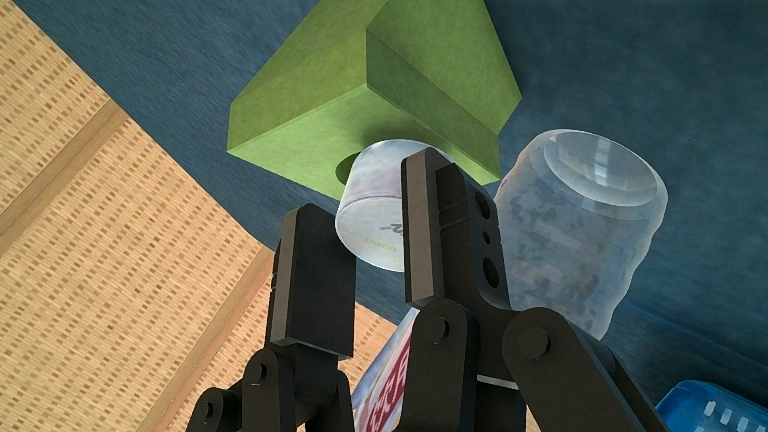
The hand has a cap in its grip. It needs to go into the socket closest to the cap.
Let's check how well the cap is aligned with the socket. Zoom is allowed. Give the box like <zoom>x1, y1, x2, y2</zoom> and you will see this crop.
<zoom>290, 10, 610, 330</zoom>
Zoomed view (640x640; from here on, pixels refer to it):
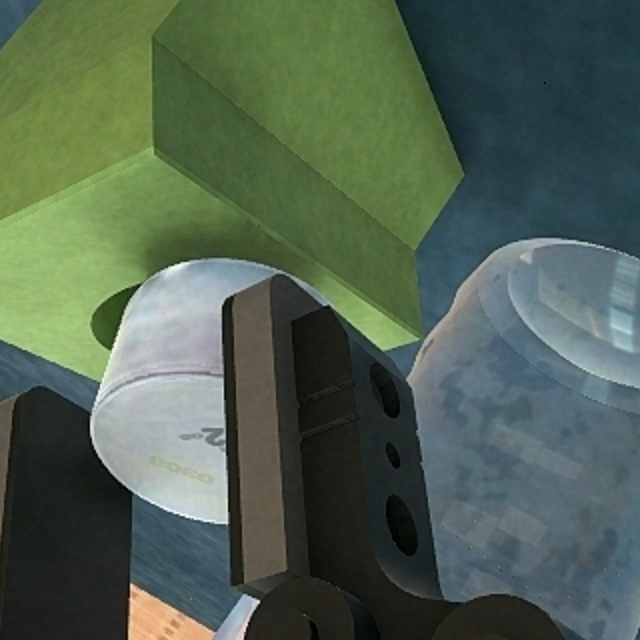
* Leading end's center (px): [238, 338]
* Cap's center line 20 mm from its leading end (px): [212, 450]
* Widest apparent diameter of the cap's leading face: 231 px
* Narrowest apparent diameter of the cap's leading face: 154 px
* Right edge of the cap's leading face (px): [354, 352]
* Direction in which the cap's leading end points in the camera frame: [0.20, -0.77, 0.61]
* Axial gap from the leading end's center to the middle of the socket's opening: 0.0087 m
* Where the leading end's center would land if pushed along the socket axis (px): [236, 284]
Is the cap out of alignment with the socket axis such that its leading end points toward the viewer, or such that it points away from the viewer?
Away
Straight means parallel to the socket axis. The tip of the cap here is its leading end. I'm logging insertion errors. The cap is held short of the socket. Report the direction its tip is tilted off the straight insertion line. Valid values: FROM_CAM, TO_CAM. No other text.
FROM_CAM
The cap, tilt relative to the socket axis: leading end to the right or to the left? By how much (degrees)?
Right, 12.0 degrees
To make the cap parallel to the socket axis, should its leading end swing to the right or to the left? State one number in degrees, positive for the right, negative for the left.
-12.0
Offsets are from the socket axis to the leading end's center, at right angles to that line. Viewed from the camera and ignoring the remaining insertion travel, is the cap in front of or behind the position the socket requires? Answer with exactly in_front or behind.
in_front
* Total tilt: 21.3 degrees
